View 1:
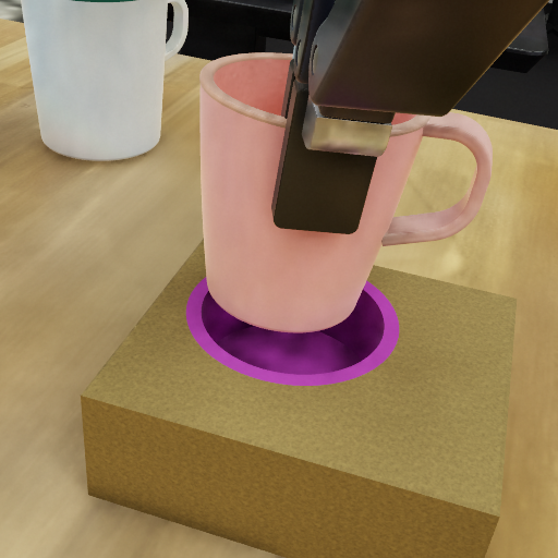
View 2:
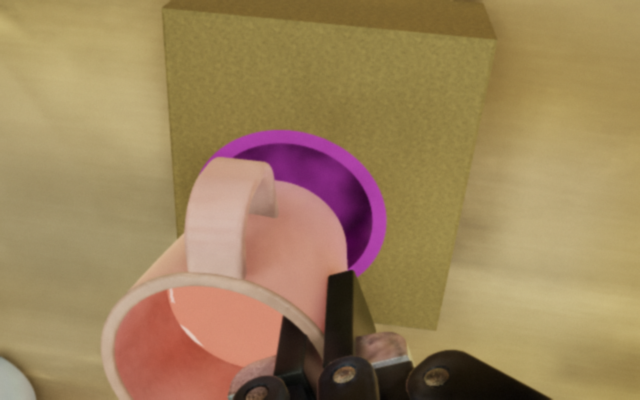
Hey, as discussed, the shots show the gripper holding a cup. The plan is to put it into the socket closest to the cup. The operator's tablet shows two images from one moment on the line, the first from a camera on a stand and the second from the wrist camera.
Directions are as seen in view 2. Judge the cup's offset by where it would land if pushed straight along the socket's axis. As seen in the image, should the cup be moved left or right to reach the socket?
Right
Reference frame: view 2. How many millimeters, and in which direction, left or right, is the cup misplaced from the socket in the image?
1.2 mm, left
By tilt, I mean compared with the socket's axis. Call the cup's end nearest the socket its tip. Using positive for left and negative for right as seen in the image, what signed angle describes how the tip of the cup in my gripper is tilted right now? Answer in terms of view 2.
-4.0°
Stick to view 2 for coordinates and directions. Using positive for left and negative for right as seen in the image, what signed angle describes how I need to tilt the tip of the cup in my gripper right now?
4.0°
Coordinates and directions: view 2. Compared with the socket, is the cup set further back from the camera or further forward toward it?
Further back
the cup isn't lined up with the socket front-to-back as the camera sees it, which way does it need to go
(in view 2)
forward, toward the camera
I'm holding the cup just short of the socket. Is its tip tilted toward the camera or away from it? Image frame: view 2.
Away from the camera.
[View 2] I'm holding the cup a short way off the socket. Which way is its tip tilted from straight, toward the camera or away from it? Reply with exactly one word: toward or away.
away
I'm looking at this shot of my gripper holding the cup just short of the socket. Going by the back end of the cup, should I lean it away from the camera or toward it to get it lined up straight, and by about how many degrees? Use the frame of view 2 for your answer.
Away from the camera, 1.7°
